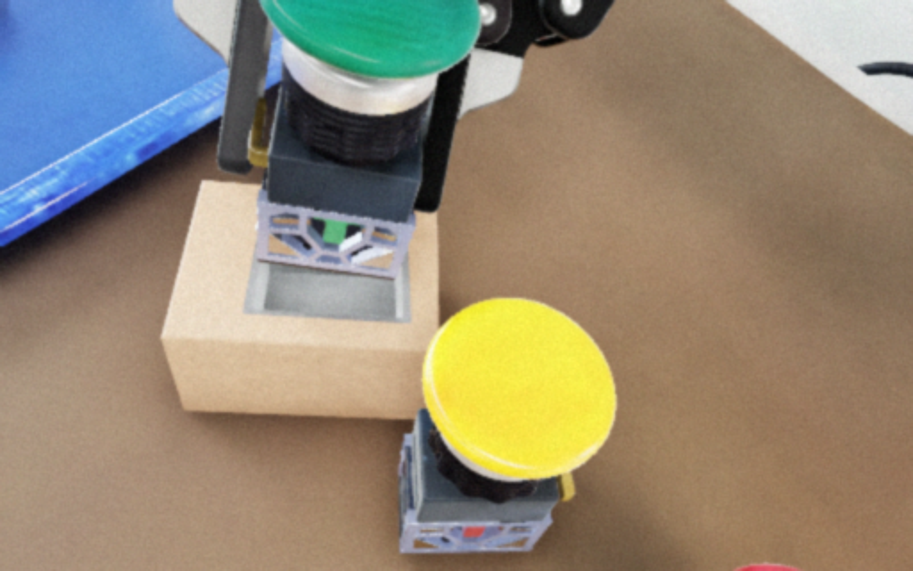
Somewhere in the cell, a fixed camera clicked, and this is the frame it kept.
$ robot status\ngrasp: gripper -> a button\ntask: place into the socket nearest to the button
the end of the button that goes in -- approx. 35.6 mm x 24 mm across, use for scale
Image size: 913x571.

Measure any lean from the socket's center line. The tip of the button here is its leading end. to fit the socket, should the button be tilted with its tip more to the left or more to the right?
right

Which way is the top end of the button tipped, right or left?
It's tipped right.

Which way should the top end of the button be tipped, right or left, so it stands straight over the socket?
It should be tipped left.

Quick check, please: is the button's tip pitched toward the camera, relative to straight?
No

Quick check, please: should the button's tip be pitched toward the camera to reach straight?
Yes

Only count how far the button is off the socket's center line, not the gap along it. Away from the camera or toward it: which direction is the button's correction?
Toward the camera.
